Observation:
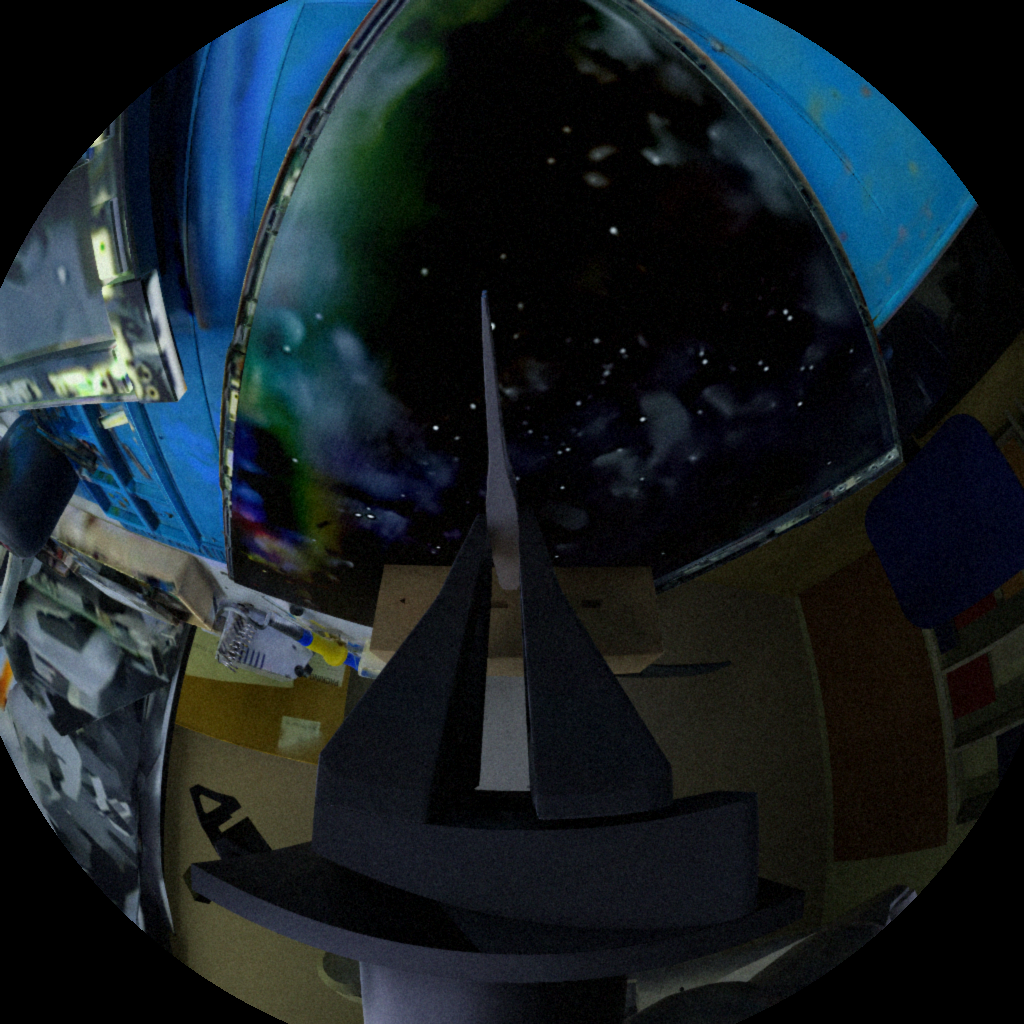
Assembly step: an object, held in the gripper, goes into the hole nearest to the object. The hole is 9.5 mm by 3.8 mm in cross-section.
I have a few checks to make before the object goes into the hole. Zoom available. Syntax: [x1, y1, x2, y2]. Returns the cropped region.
[460, 530, 560, 630]
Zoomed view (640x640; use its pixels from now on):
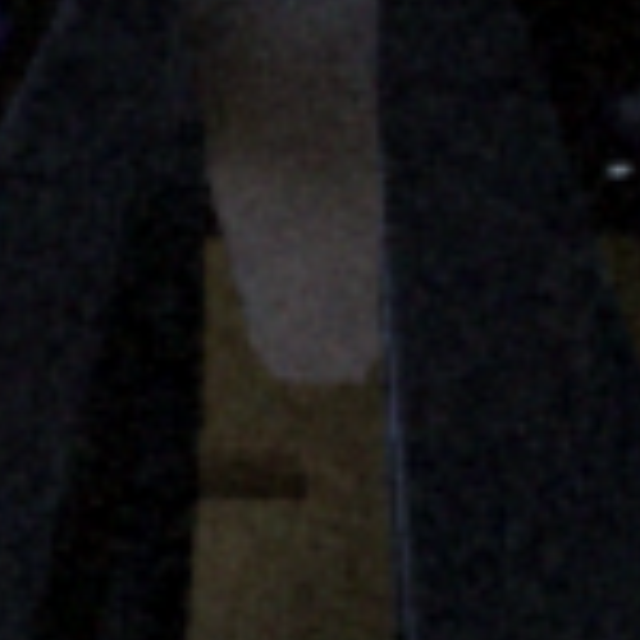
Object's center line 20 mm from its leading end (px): [309, 250]
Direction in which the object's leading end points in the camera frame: [0.03, 0.49, 0.87]
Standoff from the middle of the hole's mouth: 10.5 mm
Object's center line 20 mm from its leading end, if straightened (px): [313, 216]
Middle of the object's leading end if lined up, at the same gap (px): [225, 412]
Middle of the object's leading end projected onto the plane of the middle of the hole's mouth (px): [323, 428]

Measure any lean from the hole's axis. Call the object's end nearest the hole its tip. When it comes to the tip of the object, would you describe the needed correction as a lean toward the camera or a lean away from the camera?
Toward

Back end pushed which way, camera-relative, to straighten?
Away from the camera.

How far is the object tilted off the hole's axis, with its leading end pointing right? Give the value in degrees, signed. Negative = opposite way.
1

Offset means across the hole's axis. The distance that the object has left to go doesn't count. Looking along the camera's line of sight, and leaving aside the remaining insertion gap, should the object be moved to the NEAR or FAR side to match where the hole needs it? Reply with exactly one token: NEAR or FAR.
NEAR

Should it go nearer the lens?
Yes

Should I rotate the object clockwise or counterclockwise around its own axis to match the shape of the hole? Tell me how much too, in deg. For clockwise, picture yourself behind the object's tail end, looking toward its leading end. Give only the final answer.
0°
